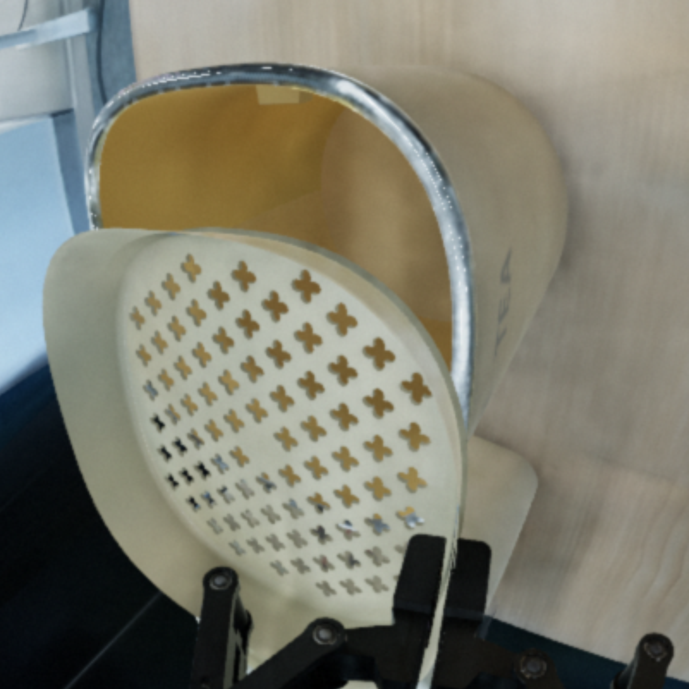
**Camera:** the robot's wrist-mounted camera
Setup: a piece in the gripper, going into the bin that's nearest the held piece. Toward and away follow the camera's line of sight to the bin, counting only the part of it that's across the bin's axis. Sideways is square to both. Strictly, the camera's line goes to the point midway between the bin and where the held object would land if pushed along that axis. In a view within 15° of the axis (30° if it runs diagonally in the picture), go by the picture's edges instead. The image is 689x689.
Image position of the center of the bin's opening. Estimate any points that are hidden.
(234, 328)

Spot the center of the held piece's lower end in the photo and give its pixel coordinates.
(264, 446)

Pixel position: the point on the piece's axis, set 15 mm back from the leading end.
(231, 474)

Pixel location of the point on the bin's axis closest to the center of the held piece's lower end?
(202, 349)

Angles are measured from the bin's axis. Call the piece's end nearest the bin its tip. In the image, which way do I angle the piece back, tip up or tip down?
Tip up

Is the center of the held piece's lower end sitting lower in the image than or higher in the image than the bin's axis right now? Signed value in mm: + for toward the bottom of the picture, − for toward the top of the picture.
32

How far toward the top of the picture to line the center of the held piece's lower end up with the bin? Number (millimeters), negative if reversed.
32

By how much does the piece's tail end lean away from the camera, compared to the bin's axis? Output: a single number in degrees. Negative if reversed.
-8

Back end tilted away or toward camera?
toward
